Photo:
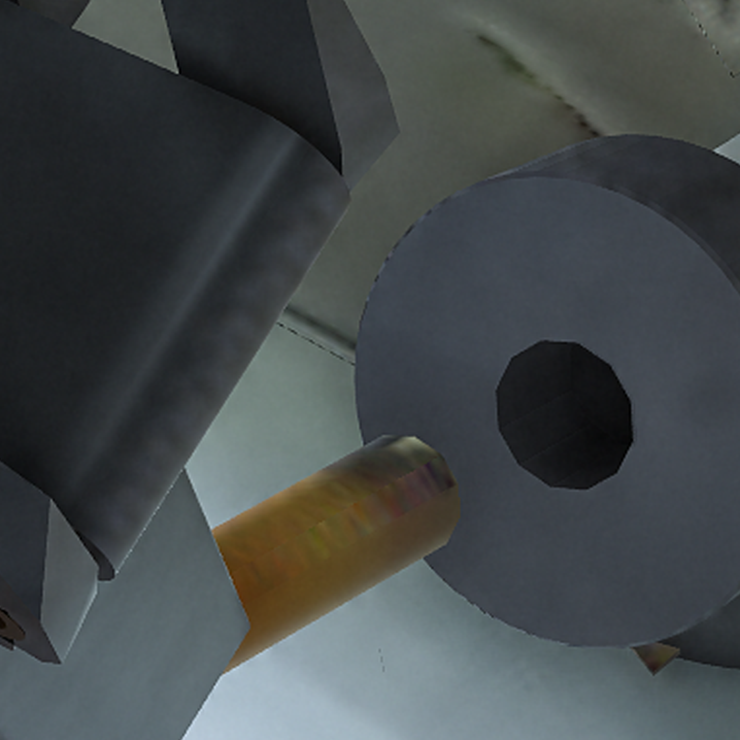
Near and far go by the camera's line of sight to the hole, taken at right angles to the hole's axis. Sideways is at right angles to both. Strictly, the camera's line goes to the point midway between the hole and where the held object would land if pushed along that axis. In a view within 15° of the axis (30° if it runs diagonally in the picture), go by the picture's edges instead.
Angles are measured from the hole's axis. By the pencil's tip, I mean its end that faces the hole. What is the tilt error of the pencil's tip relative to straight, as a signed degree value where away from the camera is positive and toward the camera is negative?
+5°
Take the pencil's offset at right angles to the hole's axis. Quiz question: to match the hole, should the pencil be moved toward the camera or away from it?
Away from it
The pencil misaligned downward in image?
No
